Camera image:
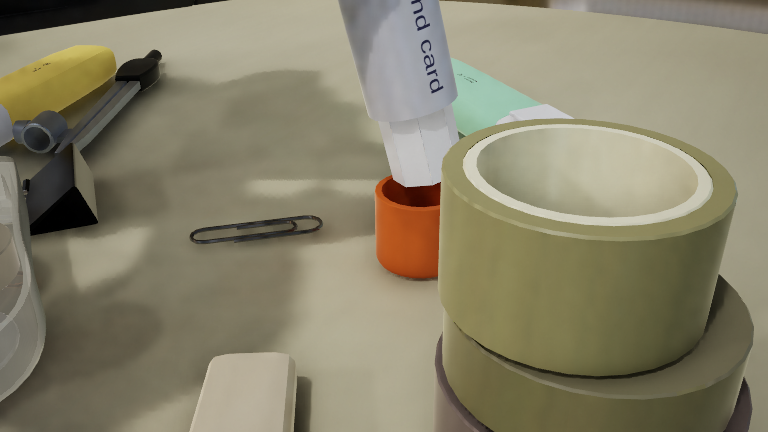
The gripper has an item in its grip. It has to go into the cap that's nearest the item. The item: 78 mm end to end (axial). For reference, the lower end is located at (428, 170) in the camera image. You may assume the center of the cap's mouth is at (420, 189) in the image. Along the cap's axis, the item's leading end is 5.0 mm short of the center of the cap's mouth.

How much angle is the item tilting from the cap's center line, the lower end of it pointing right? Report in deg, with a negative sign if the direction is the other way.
13
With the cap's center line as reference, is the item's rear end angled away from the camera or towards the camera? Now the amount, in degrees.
away, 1°
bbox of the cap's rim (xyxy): [381, 173, 458, 207]
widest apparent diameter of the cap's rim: 77 px
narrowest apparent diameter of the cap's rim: 34 px
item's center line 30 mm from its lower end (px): (398, 45)
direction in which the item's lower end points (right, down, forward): [0.24, 0.87, 0.44]
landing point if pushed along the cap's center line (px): (428, 189)
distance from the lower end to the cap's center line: 2 mm
